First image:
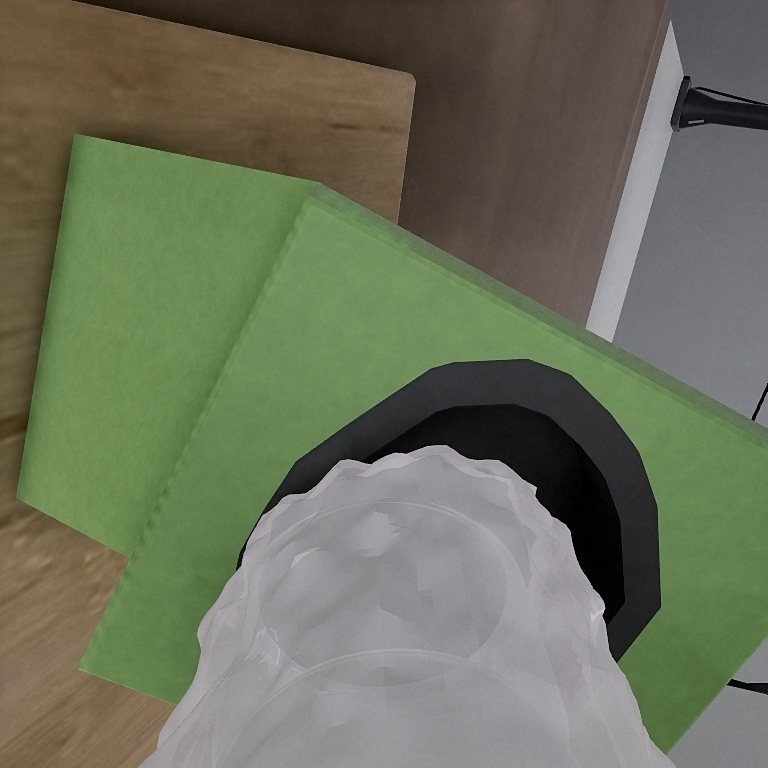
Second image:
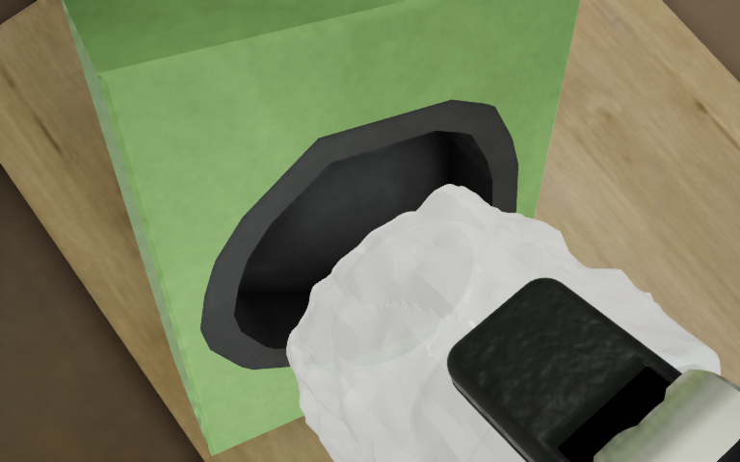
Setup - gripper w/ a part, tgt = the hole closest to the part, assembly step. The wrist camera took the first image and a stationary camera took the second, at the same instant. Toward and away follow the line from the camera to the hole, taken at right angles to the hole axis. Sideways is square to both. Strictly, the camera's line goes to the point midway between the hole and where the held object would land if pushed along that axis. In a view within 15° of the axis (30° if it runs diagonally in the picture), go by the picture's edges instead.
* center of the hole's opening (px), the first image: (458, 581)
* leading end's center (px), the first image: (399, 591)
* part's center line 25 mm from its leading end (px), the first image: (412, 739)
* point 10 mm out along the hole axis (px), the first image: (468, 622)
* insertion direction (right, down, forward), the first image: [-0.04, -0.33, 0.94]
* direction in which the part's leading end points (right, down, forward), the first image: [-0.04, -0.44, 0.90]
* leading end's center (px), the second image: (396, 293)
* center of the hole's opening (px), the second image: (373, 253)
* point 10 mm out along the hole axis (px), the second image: (397, 284)
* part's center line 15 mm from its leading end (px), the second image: (440, 336)
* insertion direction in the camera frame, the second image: [-0.46, -0.60, 0.65]
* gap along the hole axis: 4.6 mm
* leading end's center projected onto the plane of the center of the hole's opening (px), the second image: (386, 279)
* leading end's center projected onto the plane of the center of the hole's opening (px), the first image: (397, 574)

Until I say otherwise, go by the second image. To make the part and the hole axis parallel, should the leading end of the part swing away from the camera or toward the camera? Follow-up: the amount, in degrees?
0°

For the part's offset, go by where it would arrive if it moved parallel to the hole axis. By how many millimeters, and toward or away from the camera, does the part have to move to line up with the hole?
10.0 mm toward the camera.

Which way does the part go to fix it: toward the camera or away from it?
Toward the camera, 10.0 mm.

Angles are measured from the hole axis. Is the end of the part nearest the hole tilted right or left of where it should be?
left

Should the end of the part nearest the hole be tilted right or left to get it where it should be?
right

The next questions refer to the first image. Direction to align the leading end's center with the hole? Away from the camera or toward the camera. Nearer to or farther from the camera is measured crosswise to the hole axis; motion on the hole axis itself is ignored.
away

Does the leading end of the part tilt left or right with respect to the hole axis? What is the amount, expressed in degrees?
right, 1°

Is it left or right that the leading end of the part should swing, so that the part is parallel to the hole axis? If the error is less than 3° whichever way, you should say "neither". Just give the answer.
neither
